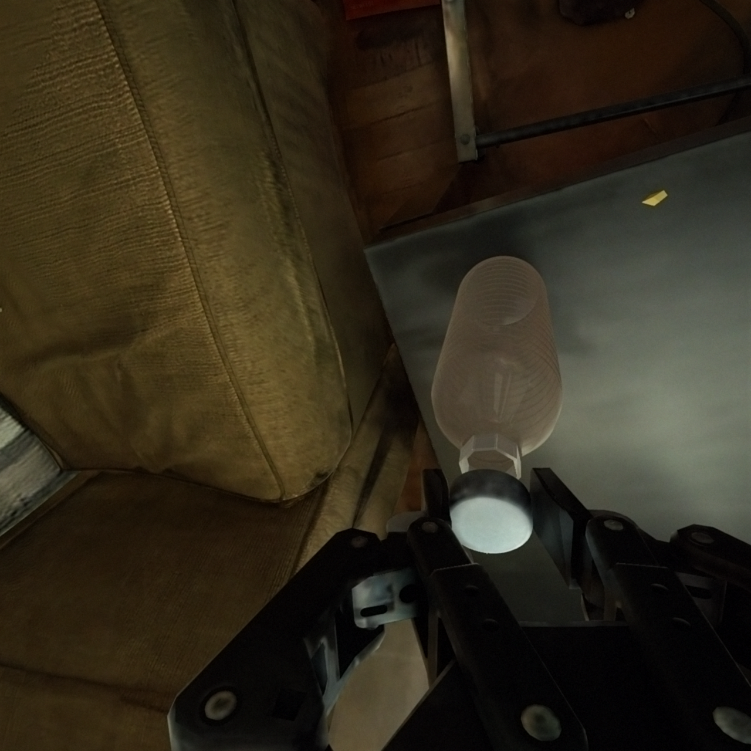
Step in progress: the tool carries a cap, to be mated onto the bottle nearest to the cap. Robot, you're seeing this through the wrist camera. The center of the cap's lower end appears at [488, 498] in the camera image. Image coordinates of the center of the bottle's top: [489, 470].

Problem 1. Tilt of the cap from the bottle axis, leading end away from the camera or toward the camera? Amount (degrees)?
0 deg
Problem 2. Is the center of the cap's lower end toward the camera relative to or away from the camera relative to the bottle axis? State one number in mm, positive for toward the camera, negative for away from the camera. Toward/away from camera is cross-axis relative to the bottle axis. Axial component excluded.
1.9
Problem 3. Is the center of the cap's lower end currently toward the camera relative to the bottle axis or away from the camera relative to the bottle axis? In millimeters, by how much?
1.9 mm toward
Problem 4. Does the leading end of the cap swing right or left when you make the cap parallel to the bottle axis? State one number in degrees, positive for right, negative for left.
1
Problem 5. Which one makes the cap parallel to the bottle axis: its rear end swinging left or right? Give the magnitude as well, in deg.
1 deg left
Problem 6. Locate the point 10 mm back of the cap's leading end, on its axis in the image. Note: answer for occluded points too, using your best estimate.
[487, 519]
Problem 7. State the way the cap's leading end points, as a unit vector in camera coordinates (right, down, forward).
[0.23, -0.51, 0.83]
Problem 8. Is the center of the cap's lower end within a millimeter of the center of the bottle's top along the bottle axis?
no
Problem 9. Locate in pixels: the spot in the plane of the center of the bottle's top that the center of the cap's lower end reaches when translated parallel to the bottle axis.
[489, 466]
